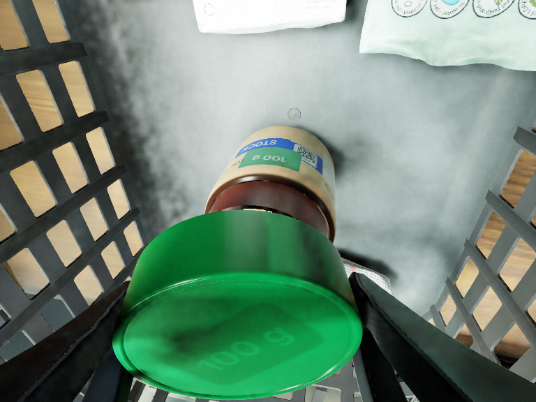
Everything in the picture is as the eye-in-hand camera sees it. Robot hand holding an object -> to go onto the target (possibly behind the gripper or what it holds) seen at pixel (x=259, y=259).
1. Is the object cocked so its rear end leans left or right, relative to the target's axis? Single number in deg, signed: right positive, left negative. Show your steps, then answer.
Leading end at [242, 289]
20 mm back along its center line: [242, 350]
If it were straight, that would be at [224, 348]
The difference has a component of 17.7 px right
At about 3.66 px/mm, that's 17.7 / 3.66 = 4.8 mm
Its rear end leans asin(4.8 / 20) = 14° that way, so its leading end points left
Answer: 14

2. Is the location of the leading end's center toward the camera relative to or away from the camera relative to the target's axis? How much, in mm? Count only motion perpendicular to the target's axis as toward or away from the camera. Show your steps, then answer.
Leading end at [242, 289], target at [259, 259]
Gap along the axis ≈ 29.0 mm
Pushed straight on, it lands at [259, 231]
Its miss has a component of 26.9 px toward the camera
Scale that way ≈ 1.68 px/mm
Offset = 26.9 / 1.68 = 16.0 mm
Answer: toward, 16.0 mm

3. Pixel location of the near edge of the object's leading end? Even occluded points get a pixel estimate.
[263, 210]

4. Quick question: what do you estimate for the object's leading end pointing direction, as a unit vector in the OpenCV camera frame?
[-0.07, -0.60, 0.80]

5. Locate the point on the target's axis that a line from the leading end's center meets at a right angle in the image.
[243, 318]
